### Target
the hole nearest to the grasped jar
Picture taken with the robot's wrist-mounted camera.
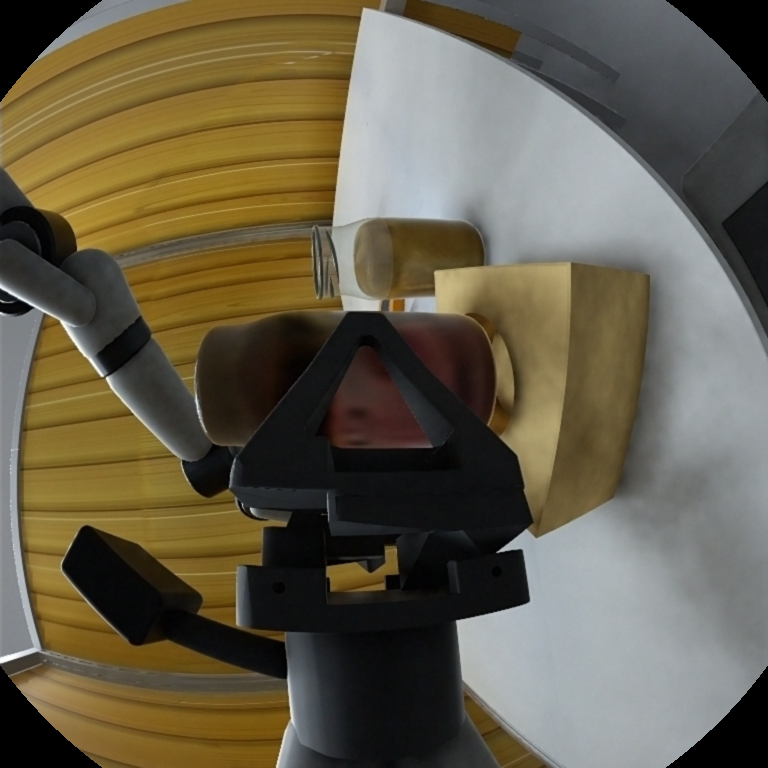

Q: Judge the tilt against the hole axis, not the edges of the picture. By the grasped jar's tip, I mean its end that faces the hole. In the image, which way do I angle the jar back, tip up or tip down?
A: Tip up

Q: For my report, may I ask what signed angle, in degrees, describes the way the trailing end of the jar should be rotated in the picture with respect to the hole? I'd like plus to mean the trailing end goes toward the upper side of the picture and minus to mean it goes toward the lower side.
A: -7°

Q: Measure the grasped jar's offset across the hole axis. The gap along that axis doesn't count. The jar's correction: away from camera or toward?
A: Away from the camera.

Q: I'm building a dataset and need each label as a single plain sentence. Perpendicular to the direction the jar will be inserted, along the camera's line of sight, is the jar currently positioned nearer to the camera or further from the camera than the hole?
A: It is positioned nearer to the camera.

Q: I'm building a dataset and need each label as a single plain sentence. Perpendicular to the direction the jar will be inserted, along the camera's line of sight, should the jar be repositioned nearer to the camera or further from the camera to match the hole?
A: It should be repositioned further from the camera.

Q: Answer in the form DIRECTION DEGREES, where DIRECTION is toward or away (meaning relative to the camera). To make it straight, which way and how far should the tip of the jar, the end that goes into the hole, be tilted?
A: away 3
